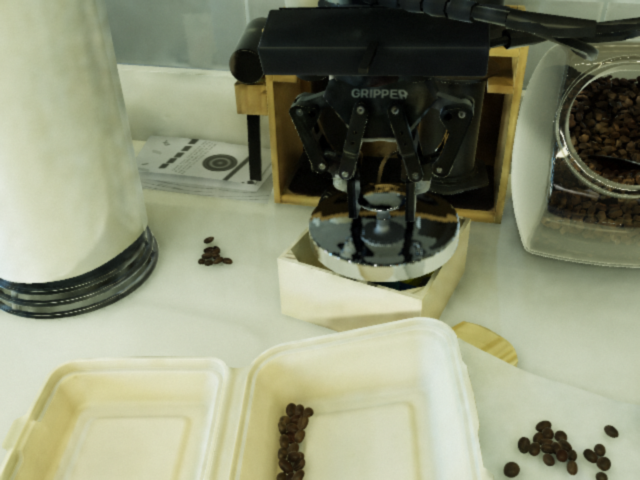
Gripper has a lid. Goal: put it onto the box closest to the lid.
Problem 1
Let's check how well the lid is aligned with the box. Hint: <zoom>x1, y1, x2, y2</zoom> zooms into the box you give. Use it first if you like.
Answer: <zoom>150, 130, 500, 480</zoom>
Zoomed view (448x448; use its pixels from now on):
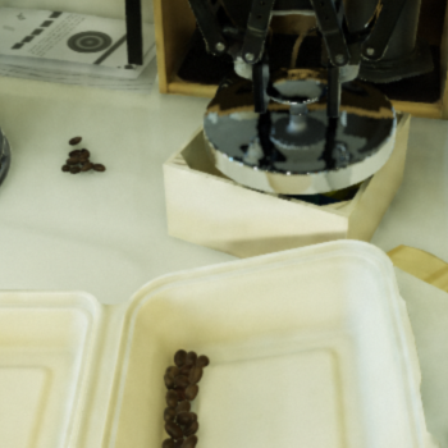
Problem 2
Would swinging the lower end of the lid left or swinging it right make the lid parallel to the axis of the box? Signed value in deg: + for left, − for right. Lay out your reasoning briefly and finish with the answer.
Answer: Lower end at x=298, y=135
30 mm back along its center line: x=298, y=97
If it were straight, that would be at x=300, y=97
The difference has a component of 2.1 px left
At about 1.54 px/mm, that's 2.1 / 1.54 = 1.4 mm
Its rear end leans asin(1.4 / 30) = 3° that way, so its lower end points right
=> 3
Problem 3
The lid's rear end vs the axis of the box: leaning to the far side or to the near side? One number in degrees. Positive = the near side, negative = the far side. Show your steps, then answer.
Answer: Lower end at x=298, y=135
30 mm back along its center line: x=298, y=97
If it were straight, that would be at x=300, y=97
The difference has a component of 0.3 px to the near side
At about 0.8 px/mm, that's 0.3 / 0.8 = 0.4 mm
Its rear end leans asin(0.4 / 30) = 1° that way, so its lower end points to the far side
=> 1
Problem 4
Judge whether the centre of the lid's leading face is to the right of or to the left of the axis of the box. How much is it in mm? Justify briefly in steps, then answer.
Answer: Lower end at x=298, y=135, box at x=291, y=137
Gap along the axis ≈ 10.7 mm
Pushed straight on, it lands at x=298, y=148
Its miss has a component of 6.8 px right
Scale that way ≈ 1.46 px/mm
Offset = 6.8 / 1.46 = 4.7 mm
=> 4.7 mm right
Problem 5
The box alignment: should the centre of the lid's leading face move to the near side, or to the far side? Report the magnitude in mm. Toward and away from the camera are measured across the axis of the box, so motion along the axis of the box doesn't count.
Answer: 12.3 mm to the far side
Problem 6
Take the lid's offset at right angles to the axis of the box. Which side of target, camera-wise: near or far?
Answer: Near.
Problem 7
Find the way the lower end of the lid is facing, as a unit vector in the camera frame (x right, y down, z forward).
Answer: [0.07, 0.82, 0.57]
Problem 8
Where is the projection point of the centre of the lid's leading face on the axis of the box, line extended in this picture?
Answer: x=292, y=125
